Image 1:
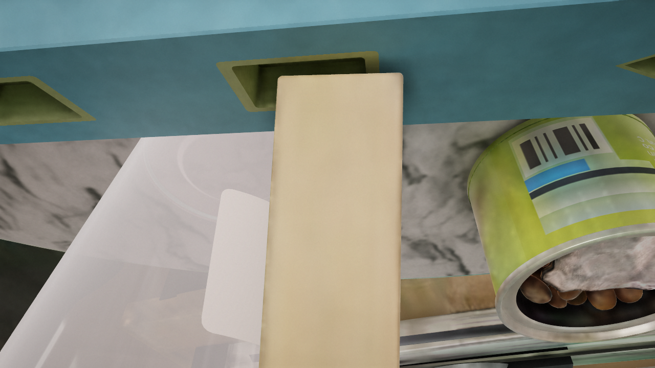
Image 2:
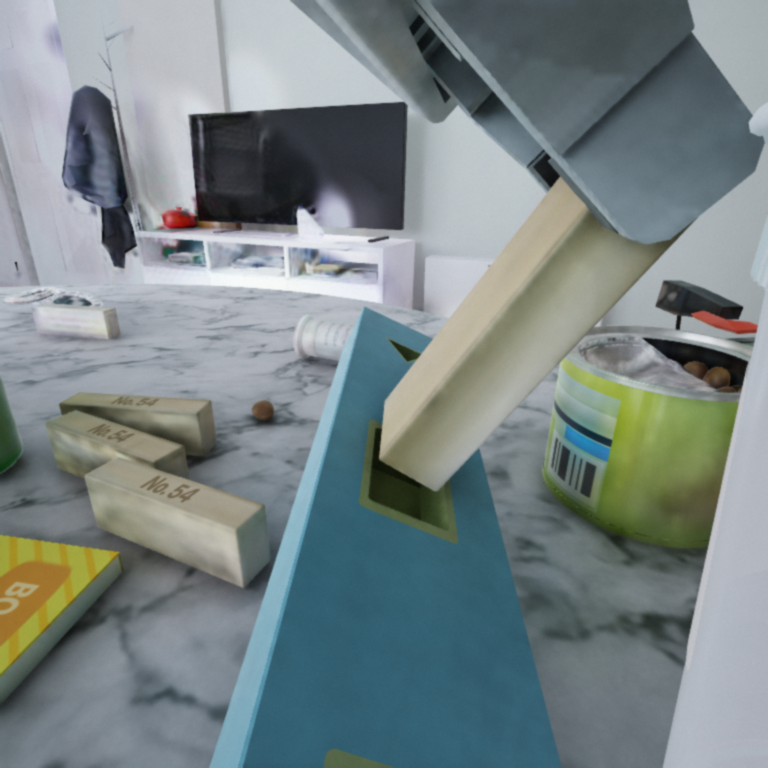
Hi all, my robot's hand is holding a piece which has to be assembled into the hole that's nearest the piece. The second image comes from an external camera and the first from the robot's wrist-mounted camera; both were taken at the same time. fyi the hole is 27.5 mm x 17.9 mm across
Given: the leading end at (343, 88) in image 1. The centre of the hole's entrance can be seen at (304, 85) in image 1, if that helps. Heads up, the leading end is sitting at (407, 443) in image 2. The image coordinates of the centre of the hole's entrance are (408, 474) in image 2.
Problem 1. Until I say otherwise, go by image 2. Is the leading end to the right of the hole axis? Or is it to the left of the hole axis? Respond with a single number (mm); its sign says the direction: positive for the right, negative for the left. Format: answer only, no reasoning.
-3.7
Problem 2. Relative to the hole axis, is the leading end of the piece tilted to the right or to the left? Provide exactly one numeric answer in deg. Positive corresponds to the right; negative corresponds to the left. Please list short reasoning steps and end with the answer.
Leading end at (407, 443)
50 mm back along its center line: (556, 270)
If it were straight, that would be at (523, 248)
The difference has a component of 39.0 px to the right
At about 5.22 px/mm, that's 39.0 / 5.22 = 7.5 mm
Its back end leans asin(7.5 / 50) = 9° that way, so its leading end points to the left
Final answer: -9
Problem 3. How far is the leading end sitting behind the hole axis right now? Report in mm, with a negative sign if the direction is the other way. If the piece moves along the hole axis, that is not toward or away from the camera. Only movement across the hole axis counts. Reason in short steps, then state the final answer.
Image 2: leading end at (407, 443), hole at (408, 474)
Image 1: leading end at (343, 88), hole at (304, 85)
Let g be the gap along the axis, d the offset away from image 2's camera, and s the offset to the right in image 2
s ≈ -3.7 mm
In image 2 it looks 5.8 mm out along the axis: 0.85 g + 0.52 d + 0.01 s = 5.8
In image 1 it looks 8.3 mm across the axis (right is positive): 1.0 d - 0.09 s = 8.3
Solving: g = 2.0 mm, d = 8.0 mm
Final answer: 8.0
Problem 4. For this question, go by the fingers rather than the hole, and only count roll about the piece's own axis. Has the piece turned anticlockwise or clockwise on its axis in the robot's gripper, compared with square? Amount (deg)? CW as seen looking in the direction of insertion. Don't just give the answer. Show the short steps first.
Across its leading end, its midline runs from (380, 428) to (434, 459)
Square in the fingers, that would run from (381, 425) to (434, 462)
So it's rolled about 9° anticlockwise
Final answer: 9° anticlockwise
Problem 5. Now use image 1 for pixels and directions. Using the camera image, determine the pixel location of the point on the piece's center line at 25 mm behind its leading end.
(338, 204)
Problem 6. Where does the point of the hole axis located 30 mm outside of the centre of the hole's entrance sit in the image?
(299, 218)
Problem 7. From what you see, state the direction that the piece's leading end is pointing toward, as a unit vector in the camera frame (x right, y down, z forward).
[0.04, -0.98, 0.17]
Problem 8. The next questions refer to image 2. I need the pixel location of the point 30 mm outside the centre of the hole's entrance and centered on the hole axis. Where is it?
(477, 362)
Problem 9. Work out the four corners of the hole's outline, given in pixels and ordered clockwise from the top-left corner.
(375, 426), (440, 454), (449, 532), (368, 499)
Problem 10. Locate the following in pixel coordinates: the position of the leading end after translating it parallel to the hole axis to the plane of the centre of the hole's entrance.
(404, 450)
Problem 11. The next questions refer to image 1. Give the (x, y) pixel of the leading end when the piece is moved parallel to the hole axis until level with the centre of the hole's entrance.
(343, 80)
